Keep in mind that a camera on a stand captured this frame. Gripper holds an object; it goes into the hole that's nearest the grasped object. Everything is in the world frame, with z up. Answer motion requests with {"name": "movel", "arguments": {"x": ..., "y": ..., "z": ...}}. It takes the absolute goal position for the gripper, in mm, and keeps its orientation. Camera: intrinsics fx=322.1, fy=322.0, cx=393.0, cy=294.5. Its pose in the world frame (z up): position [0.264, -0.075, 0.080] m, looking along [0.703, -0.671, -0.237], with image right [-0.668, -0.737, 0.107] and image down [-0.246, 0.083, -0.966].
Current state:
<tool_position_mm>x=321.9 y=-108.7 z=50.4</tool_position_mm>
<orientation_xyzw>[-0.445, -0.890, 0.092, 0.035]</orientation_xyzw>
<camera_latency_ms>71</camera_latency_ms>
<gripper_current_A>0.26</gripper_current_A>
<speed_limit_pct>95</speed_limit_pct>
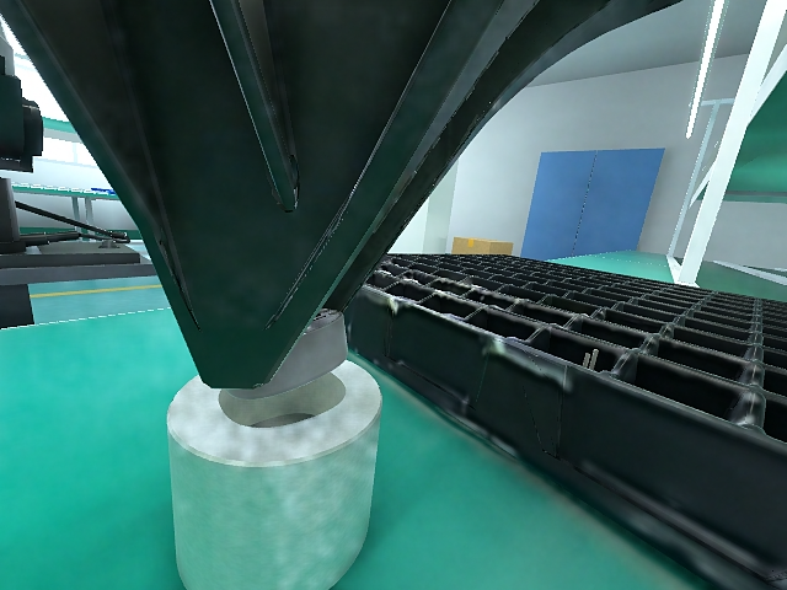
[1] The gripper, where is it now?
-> x=321.9 y=-108.7 z=50.4
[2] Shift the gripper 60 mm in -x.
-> {"name": "movel", "arguments": {"x": 261.9, "y": -108.7, "z": 50.4}}
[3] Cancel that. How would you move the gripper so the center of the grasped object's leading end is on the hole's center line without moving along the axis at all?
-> {"name": "movel", "arguments": {"x": 325.7, "y": -109.6, "z": 50.4}}
